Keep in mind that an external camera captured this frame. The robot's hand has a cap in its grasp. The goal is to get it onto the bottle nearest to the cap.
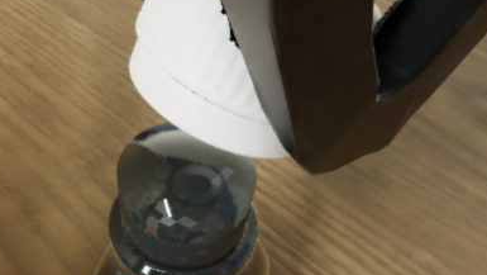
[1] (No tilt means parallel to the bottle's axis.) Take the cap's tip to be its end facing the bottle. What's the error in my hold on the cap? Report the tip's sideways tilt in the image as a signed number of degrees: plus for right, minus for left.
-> -18°
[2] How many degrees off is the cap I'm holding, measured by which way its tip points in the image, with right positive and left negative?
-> -18°
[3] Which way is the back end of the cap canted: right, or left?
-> It's canted right.
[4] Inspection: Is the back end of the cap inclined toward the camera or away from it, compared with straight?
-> The back end is inclined 14° away from the camera.
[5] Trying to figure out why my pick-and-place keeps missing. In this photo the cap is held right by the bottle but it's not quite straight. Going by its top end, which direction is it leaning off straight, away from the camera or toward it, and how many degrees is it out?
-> Away from the camera, 14°
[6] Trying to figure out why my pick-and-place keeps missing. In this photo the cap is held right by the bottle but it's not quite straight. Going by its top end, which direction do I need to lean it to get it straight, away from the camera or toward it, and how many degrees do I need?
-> Toward the camera, 14°
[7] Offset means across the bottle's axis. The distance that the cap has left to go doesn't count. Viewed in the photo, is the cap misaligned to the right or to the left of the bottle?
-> Right
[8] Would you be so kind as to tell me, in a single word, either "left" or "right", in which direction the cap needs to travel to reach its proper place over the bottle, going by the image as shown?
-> left
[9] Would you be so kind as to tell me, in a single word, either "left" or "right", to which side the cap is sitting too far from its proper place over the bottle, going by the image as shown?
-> right
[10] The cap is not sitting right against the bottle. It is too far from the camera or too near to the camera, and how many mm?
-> Too far from the camera, by 2.9 mm.
